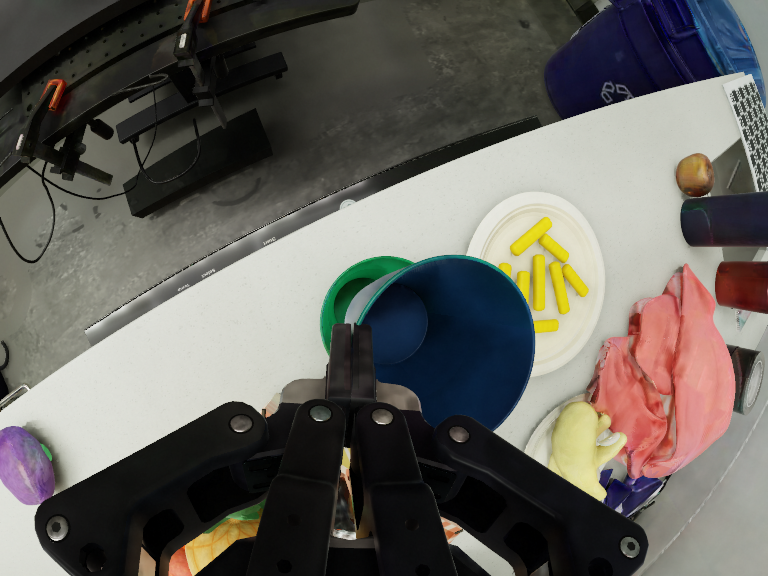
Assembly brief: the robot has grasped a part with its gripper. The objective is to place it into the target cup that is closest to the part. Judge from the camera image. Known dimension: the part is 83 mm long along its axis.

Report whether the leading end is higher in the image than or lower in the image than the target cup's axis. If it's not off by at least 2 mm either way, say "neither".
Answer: neither

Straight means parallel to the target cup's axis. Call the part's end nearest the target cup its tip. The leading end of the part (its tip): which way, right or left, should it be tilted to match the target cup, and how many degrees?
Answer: Right, 3.0°

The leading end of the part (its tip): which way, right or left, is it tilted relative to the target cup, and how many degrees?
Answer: Left, 3.0°

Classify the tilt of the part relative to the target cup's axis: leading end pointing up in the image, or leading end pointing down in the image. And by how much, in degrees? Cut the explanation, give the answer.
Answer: Up, 1.1°

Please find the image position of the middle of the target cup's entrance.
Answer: (386, 322)

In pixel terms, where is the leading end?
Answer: (387, 323)

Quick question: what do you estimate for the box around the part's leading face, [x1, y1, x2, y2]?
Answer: [344, 279, 428, 366]

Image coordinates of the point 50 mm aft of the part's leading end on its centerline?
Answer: (420, 343)

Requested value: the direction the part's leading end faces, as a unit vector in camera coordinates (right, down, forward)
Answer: [-0.28, -0.08, 0.96]

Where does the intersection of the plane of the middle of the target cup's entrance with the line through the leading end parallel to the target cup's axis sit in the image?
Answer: (386, 322)

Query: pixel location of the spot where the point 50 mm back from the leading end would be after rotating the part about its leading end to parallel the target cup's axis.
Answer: (414, 341)
